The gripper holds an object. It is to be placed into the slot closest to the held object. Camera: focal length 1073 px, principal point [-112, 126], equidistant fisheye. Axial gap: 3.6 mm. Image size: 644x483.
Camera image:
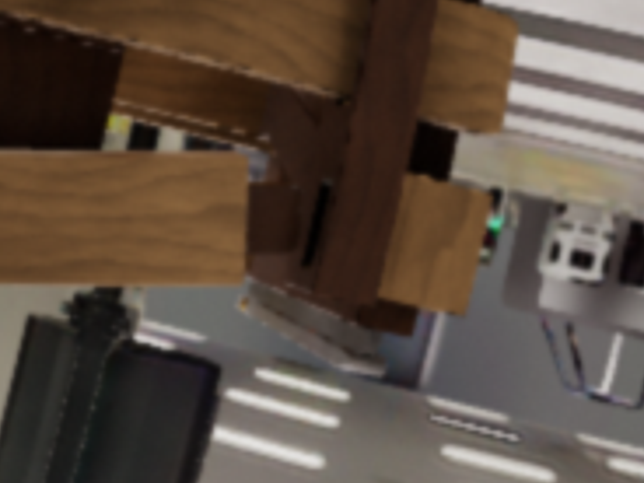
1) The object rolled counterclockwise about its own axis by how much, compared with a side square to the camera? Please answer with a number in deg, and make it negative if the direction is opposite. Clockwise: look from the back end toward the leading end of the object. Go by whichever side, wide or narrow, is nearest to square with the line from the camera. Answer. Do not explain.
-8
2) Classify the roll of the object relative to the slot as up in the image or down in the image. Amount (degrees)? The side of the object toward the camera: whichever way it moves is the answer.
Down, 6 degrees
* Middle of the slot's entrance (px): [316, 224]
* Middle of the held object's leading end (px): [298, 217]
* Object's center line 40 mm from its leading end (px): [69, 217]
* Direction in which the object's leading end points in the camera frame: [0.99, 0.01, -0.11]
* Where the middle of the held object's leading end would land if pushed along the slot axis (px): [317, 222]
